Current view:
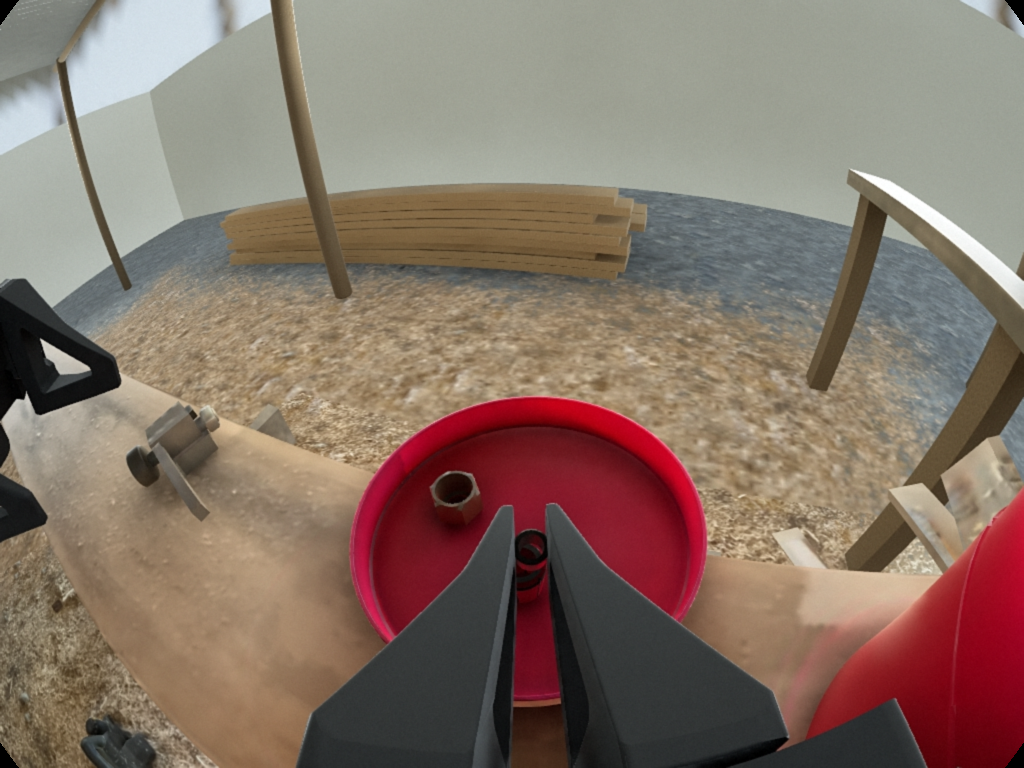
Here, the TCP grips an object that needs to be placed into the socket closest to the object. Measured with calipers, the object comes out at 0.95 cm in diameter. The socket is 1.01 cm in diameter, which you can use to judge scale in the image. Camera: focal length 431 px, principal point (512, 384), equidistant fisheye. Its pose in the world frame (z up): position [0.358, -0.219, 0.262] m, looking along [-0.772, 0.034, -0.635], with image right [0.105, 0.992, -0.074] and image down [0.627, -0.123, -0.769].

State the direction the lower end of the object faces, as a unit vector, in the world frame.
[-0.34, 0.01, -0.94]

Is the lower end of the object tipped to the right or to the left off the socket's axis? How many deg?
0 degrees

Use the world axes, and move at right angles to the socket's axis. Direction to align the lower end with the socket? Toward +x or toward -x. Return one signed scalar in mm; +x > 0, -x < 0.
0

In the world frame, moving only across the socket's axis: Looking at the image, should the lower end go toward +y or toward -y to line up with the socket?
-y

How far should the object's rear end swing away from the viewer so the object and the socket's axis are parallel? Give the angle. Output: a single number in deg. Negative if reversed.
20

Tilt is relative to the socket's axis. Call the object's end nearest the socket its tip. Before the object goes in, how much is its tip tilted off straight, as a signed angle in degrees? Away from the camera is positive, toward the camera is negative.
+20°

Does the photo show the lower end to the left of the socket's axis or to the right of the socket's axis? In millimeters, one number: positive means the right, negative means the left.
4

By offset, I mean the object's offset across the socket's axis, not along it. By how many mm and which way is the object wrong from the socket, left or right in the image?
4 mm right

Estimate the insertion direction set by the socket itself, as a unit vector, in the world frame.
[0.00, 0.00, -1.00]

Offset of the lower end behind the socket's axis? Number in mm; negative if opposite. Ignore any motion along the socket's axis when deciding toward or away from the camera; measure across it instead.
0

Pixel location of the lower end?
(531, 554)

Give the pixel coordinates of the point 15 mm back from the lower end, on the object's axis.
(531, 546)

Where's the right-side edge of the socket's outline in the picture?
(537, 560)

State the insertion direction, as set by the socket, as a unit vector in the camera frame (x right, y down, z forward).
[0.07, 0.77, 0.64]

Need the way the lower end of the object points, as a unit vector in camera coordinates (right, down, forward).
[0.04, 0.51, 0.86]

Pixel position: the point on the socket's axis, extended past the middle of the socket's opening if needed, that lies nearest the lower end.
(518, 554)

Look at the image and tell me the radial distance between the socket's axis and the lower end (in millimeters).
4 mm

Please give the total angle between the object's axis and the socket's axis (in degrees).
20 degrees
